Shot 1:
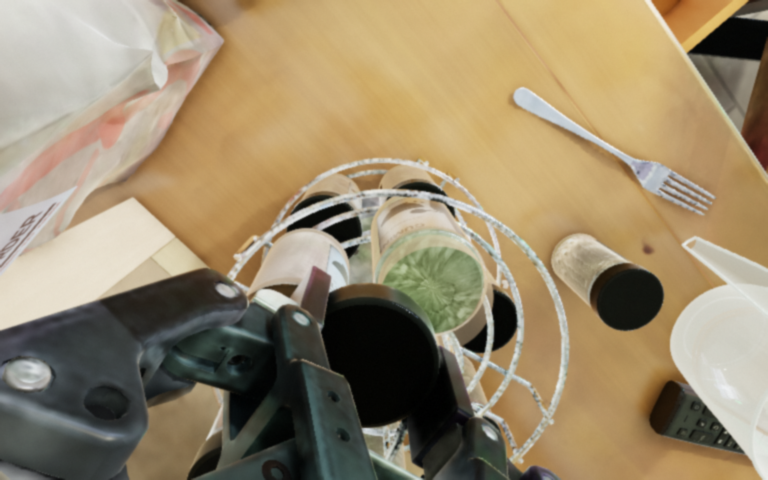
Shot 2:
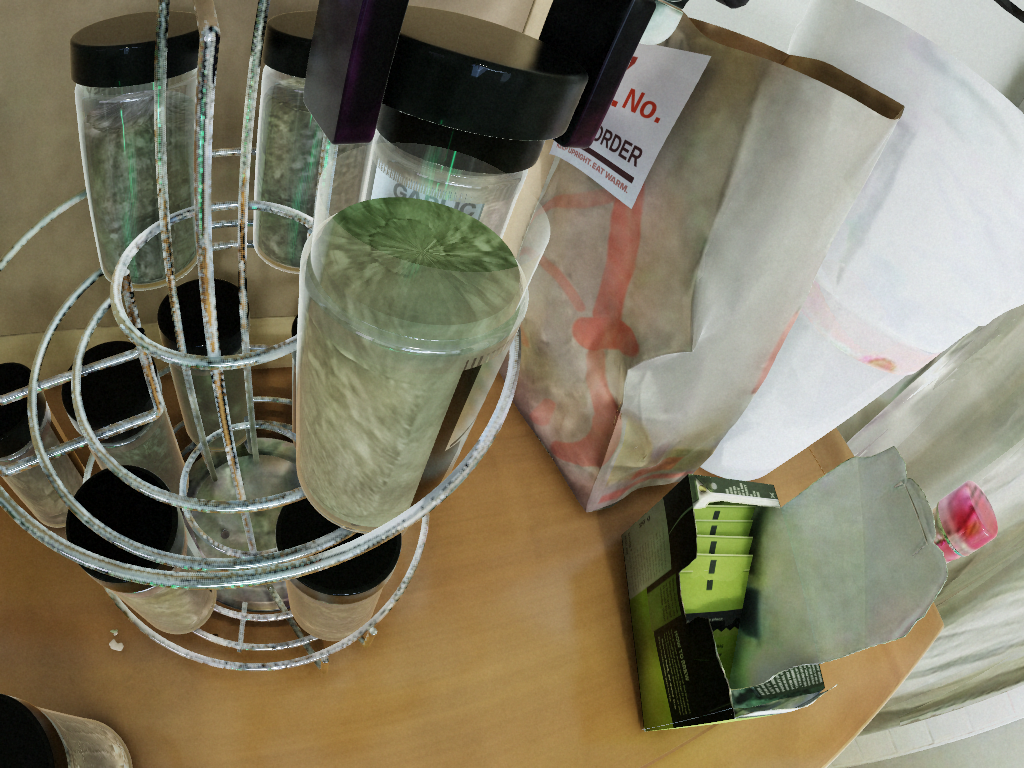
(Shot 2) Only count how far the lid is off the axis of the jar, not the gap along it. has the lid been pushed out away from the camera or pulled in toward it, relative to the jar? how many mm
pushed out away from the camera, 26 mm
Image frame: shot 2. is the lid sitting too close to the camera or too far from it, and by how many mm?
too far from the camera, 26 mm
